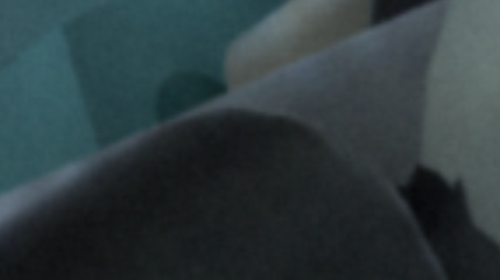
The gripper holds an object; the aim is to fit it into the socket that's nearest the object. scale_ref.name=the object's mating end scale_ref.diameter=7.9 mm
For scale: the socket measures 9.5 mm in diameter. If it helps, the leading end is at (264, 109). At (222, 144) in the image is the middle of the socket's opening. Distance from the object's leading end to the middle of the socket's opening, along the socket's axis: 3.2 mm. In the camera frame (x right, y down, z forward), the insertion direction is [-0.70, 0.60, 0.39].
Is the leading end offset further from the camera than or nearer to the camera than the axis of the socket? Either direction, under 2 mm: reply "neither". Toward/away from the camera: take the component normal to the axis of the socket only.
neither
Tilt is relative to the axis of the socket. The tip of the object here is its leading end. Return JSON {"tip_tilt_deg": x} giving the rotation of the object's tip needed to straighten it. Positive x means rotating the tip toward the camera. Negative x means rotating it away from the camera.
{"tip_tilt_deg": -4}
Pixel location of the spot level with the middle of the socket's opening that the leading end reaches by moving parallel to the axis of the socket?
(224, 141)
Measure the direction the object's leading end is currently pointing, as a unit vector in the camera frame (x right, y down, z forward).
[-0.76, 0.56, 0.33]
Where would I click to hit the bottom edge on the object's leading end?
(307, 170)
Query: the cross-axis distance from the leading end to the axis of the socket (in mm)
0.4 mm
